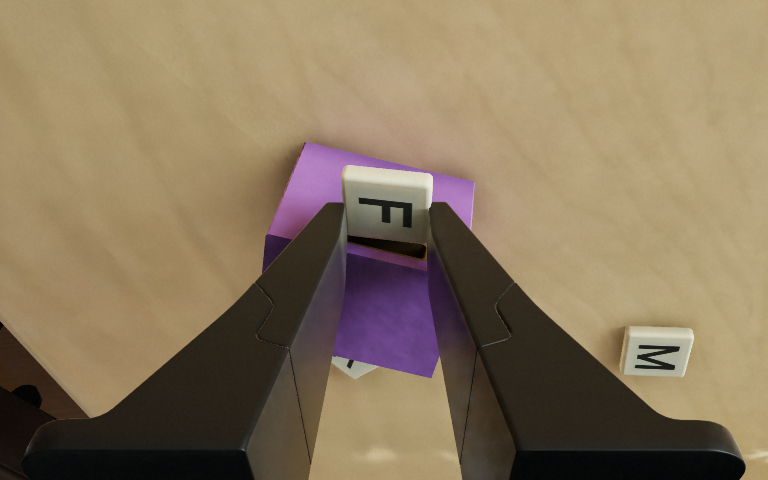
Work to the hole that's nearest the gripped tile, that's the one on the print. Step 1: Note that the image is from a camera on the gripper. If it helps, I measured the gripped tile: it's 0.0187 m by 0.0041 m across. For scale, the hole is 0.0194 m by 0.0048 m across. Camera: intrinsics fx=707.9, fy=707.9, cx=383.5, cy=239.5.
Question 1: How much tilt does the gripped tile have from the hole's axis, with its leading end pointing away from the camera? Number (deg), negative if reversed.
+9.2
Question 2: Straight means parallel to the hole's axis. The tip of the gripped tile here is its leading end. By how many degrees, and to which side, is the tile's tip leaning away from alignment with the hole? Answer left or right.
9.5 degrees, right
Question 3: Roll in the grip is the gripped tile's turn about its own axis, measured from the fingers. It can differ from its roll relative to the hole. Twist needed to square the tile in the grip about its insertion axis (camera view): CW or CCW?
CCW
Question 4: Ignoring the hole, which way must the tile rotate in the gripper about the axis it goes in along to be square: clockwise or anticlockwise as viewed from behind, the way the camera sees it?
anticlockwise
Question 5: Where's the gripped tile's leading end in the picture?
[387, 234]
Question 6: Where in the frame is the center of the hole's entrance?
[384, 242]
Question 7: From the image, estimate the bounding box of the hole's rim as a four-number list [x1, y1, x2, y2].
[340, 226, 426, 259]
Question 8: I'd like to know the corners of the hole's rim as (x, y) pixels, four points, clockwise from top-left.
[344, 226], [426, 245], [424, 259], [340, 239]
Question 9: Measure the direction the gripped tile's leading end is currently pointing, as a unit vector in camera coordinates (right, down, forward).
[0.01, 0.65, 0.76]
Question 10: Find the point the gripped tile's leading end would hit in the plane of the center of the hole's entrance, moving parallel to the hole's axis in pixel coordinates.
[384, 244]
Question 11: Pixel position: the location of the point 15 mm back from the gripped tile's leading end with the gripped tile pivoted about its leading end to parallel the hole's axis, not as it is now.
[400, 181]
